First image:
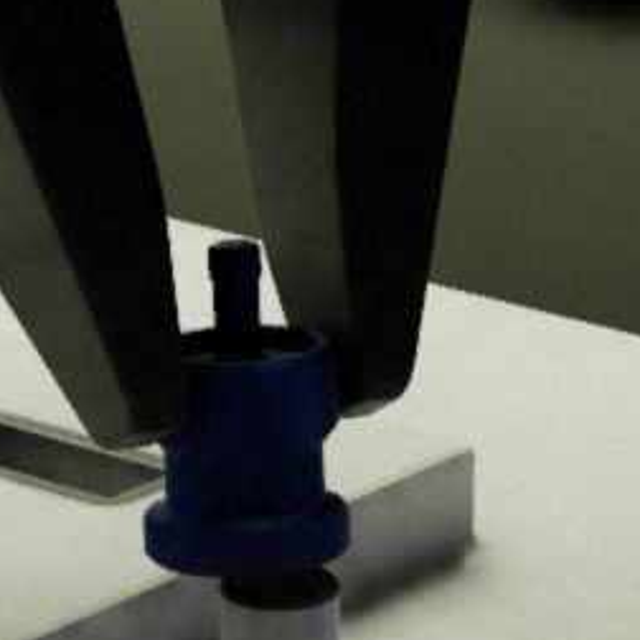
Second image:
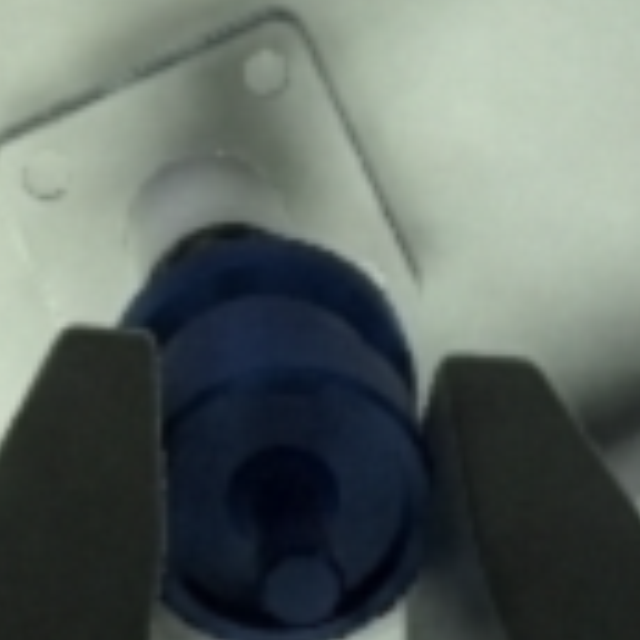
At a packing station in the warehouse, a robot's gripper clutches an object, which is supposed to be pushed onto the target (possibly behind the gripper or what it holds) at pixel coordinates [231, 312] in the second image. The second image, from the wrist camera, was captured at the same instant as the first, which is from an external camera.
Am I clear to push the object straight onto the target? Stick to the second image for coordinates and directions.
Not yet. Swing the object's back end 2° right and 6° towards the camera, pivoting on its leading end. Move the object 3 mm towards the camera. Then slide it straight on.
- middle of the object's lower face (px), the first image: (248, 551)
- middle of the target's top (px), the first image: (279, 581)
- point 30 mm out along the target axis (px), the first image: (279, 164)
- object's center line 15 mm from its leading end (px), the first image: (238, 340)
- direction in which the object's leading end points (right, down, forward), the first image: [0.03, 0.96, 0.27]
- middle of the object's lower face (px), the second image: (257, 376)
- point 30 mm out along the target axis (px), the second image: (295, 528)
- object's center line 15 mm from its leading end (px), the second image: (286, 517)
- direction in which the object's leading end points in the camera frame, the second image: [-0.08, -0.26, 0.96]
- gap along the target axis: 1 mm
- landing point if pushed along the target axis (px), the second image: (254, 367)
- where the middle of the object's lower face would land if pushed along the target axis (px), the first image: (248, 570)

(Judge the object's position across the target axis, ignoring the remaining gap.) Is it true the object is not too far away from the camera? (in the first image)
No

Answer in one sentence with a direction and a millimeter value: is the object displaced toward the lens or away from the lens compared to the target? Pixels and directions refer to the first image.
It is displaced 2 mm away from the lens.
